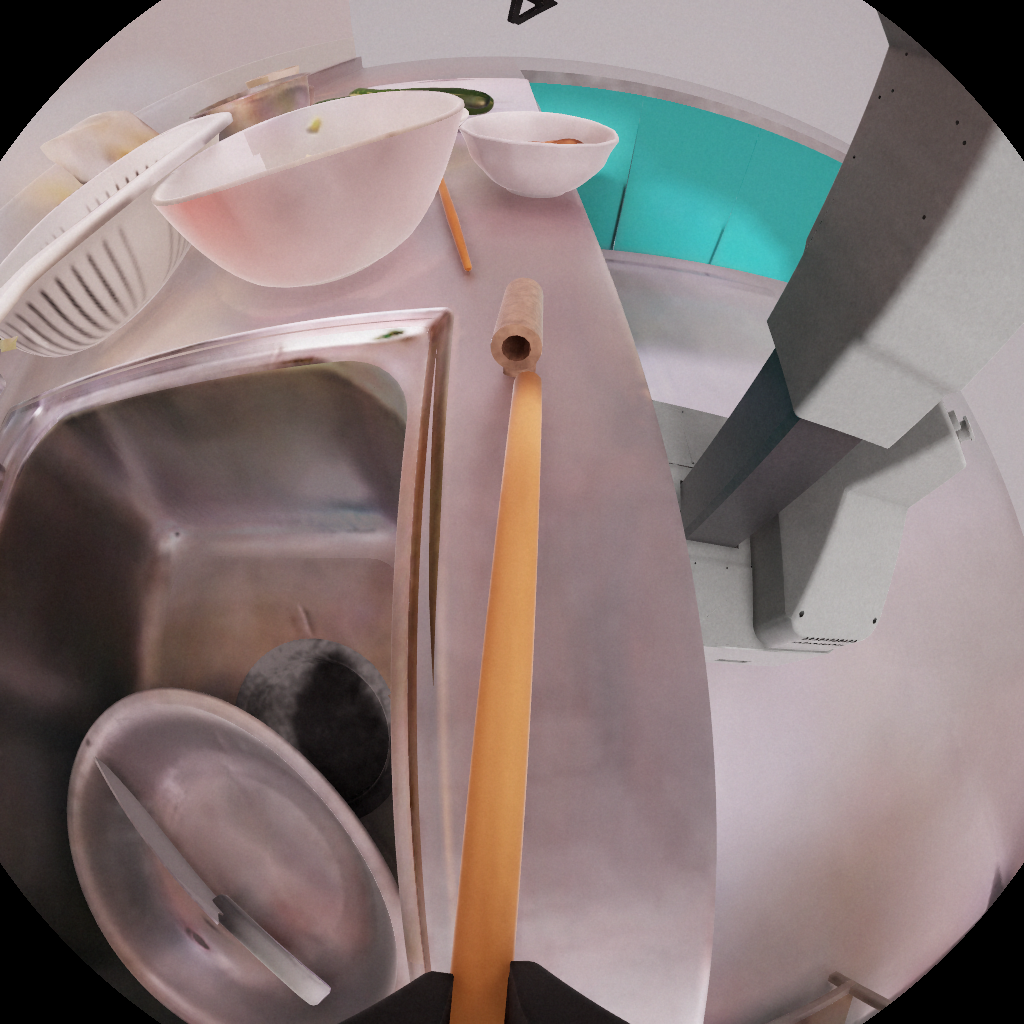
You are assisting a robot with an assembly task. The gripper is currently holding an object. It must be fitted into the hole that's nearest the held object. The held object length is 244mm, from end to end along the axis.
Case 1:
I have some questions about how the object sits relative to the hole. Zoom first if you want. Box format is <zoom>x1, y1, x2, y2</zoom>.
<zoom>460, 320, 590, 450</zoom>
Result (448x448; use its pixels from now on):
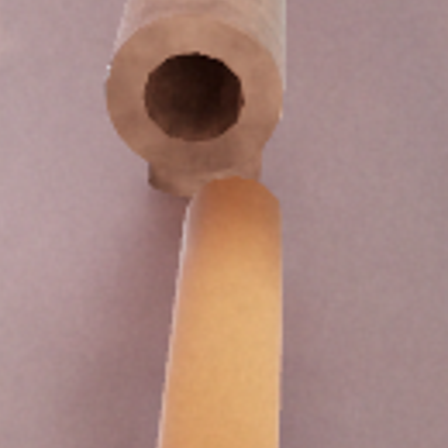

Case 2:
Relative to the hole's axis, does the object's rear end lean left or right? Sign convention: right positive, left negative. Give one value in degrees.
0

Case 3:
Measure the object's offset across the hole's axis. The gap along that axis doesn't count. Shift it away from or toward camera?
Toward

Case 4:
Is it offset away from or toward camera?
Away

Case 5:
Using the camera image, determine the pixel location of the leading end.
[235, 210]

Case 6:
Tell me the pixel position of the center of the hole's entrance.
[193, 97]

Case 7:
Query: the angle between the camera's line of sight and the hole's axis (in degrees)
25 deg

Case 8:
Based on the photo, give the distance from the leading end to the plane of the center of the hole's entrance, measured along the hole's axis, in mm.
10.2 mm

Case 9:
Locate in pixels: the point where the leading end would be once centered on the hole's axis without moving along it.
[185, 156]

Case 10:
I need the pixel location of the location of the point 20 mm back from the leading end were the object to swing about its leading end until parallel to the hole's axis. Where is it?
[222, 366]

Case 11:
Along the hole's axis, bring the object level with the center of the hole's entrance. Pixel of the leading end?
[239, 148]
